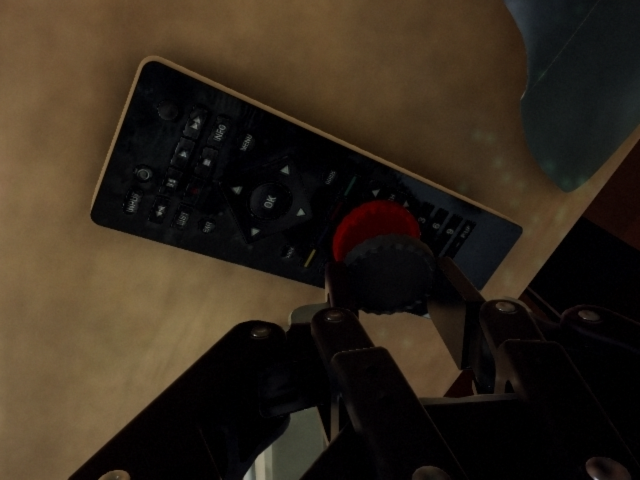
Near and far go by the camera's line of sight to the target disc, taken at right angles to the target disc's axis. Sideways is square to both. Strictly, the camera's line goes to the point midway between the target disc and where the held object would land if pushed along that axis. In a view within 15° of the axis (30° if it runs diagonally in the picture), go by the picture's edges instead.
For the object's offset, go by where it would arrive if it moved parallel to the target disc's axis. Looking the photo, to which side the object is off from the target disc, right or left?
Left
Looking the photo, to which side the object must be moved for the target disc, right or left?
Right
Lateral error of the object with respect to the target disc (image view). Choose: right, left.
Left
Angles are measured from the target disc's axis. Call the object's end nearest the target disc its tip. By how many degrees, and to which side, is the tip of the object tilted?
15.5° to the right
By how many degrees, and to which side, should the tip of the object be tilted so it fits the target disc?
15.5° to the left
